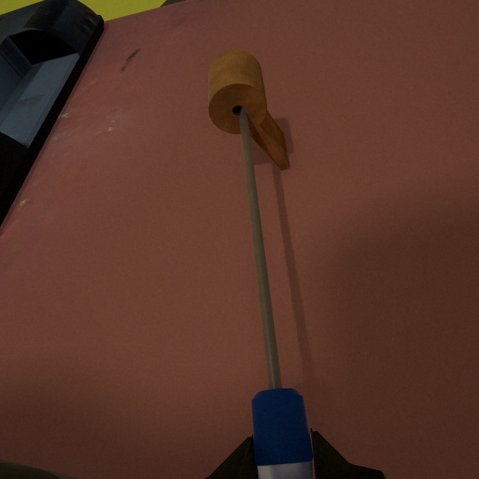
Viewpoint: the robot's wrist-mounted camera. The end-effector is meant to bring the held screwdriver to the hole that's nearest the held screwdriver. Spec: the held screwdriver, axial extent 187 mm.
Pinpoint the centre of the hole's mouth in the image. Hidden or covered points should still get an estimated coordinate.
[237, 110]

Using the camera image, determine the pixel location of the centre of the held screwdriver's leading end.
[242, 109]

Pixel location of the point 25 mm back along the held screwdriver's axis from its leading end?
[246, 145]

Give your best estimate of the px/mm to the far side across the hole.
1.8

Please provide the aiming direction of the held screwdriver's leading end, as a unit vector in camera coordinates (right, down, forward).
[-0.07, -0.85, 0.53]

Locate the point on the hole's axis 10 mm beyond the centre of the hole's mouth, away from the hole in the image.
[238, 123]

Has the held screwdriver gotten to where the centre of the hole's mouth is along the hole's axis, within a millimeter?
yes

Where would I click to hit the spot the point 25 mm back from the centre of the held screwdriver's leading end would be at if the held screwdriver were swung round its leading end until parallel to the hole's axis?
[245, 143]

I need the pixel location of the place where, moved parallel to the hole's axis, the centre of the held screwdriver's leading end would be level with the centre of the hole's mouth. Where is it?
[242, 109]

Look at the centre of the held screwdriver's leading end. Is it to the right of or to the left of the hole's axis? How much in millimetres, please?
2.2 mm right

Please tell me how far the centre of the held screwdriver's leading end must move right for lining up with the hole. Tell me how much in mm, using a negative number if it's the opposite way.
-2.2

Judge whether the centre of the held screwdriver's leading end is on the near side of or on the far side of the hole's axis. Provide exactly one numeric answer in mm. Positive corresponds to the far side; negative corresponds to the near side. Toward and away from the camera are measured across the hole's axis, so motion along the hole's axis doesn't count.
-0.3

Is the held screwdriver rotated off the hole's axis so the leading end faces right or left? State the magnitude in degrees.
1° left

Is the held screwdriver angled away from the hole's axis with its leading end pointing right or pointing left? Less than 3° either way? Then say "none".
none

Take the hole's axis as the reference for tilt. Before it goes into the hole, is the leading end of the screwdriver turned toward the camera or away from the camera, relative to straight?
toward

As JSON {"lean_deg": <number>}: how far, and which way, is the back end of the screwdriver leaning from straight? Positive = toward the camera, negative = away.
{"lean_deg": -3}

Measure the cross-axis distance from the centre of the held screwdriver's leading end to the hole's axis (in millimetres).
2.2
